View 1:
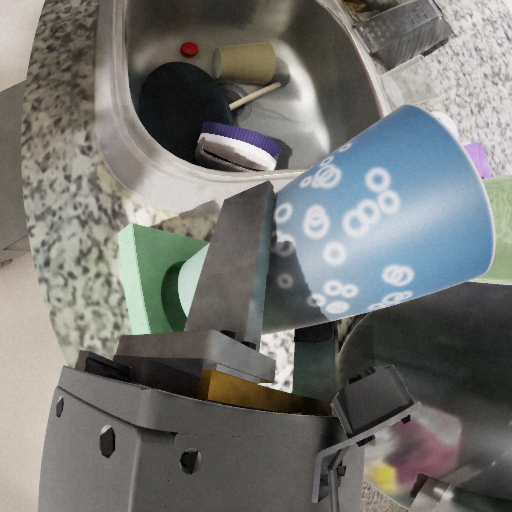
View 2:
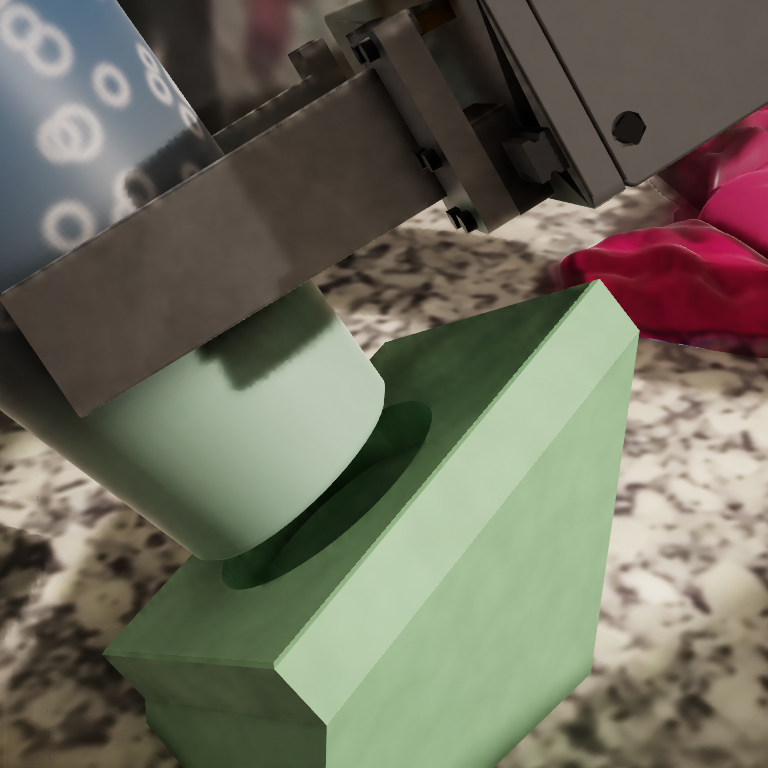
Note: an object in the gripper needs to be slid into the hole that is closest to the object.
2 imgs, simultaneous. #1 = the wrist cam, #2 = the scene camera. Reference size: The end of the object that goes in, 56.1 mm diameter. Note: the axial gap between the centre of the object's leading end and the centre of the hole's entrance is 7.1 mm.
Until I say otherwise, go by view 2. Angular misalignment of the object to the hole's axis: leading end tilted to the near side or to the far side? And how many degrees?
0°
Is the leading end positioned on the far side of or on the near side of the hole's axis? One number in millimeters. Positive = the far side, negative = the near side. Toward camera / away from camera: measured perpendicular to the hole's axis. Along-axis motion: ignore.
3
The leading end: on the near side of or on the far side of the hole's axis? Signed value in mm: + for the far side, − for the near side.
3
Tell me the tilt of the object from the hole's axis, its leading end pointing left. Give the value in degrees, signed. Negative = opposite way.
-3
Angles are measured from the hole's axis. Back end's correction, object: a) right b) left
a
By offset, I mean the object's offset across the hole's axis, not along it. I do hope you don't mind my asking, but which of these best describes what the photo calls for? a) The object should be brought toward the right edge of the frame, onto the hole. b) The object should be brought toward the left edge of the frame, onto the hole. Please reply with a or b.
a
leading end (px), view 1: (208, 299)
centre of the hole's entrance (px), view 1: (196, 304)
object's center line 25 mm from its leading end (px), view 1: (241, 285)
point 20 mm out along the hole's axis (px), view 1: (221, 294)
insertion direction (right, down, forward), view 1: [-0.84, 0.37, 0.40]
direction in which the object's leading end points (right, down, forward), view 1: [-0.83, 0.41, 0.38]
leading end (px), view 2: (294, 471)
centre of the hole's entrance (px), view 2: (325, 491)
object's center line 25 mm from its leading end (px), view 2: (213, 387)
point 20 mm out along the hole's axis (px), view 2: (264, 422)
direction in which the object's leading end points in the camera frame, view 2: [0.65, 0.71, 0.28]
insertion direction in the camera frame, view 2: [0.62, 0.74, 0.27]
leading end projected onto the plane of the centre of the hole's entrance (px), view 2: (315, 495)
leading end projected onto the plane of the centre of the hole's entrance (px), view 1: (200, 302)
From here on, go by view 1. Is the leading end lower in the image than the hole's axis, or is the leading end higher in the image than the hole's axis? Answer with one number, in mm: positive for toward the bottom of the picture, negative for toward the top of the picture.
0
